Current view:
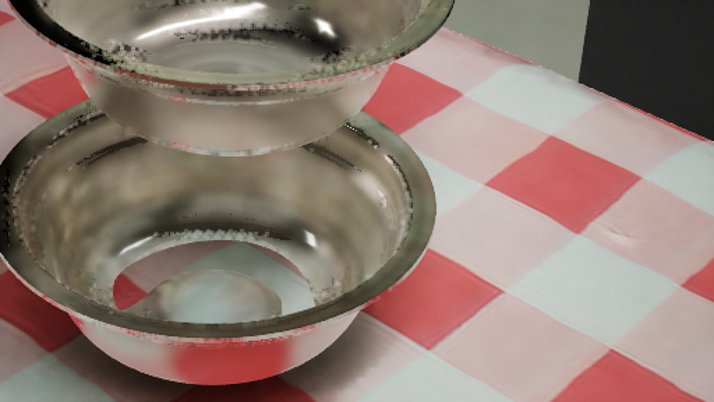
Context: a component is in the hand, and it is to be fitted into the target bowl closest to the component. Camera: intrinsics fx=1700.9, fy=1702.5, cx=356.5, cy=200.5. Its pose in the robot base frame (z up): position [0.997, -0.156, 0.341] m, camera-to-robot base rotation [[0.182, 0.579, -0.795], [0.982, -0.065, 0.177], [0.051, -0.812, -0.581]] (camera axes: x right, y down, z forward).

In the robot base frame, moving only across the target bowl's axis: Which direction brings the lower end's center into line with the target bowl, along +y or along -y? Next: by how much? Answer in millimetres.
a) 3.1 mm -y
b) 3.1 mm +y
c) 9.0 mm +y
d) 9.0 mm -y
d

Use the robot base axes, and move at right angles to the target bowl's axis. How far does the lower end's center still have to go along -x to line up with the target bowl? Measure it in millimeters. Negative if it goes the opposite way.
-32.4

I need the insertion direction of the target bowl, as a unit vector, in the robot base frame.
[0.00, 0.00, -1.00]

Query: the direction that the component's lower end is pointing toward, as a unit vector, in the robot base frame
[0.00, -0.01, -1.00]

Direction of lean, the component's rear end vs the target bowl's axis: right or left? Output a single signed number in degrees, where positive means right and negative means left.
1

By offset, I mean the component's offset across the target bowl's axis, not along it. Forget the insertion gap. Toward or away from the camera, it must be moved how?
Toward the camera

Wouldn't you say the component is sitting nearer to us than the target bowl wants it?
No

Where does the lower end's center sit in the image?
(228, 94)

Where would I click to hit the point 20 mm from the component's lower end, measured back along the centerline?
(229, 38)

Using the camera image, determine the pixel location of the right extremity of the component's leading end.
(343, 96)

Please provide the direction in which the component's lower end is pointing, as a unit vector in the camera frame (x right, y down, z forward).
[-0.06, 0.82, 0.58]

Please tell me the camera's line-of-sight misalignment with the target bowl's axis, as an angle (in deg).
55

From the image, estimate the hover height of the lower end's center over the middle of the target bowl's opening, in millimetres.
14.8

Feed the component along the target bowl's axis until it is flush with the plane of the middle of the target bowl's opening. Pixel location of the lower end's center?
(228, 133)

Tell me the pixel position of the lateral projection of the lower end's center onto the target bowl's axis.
(211, 153)
